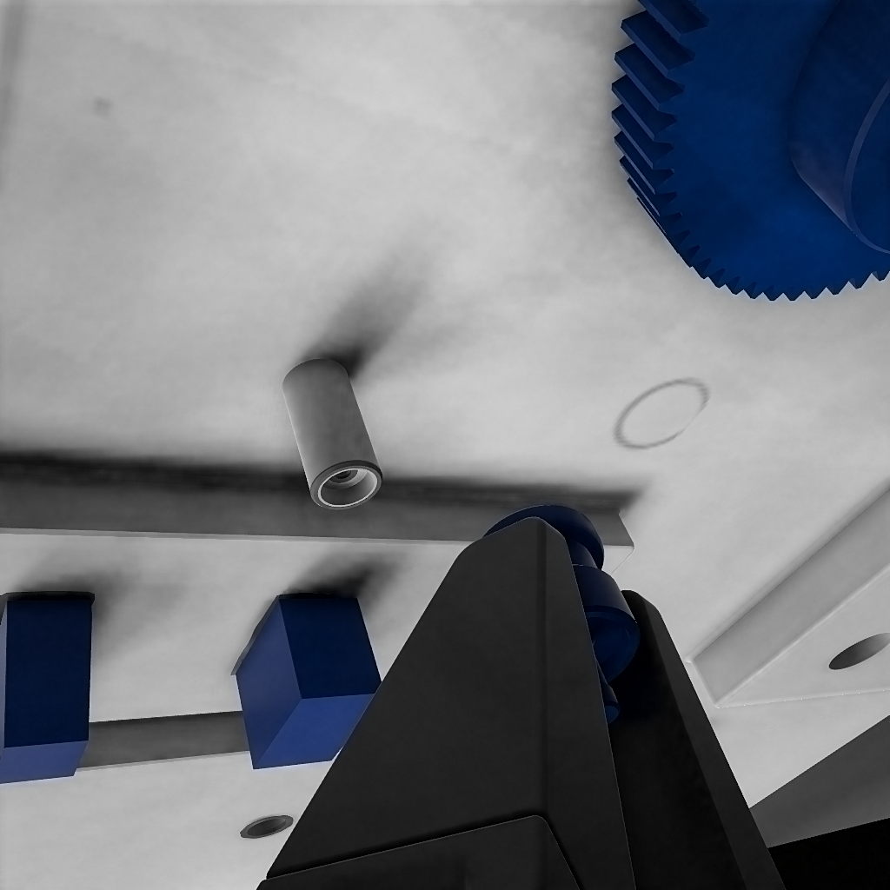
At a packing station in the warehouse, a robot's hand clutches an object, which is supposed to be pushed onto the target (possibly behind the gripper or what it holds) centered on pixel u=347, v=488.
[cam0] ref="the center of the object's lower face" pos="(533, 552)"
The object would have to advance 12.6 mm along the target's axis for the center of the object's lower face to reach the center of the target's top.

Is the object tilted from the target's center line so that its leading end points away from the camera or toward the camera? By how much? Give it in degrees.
Away, 14.7°
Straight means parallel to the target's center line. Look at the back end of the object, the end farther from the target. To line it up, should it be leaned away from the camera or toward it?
Away
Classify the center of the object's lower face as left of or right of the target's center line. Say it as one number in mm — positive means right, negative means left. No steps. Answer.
16.9
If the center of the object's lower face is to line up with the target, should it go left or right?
Left
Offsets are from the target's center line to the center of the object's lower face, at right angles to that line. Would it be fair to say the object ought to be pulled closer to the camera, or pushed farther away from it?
pulled
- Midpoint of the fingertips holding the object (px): (546, 570)
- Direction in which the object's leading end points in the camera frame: [-0.21, -0.59, 0.78]
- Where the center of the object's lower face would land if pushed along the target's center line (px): (495, 467)
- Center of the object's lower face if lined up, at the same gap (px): (376, 580)
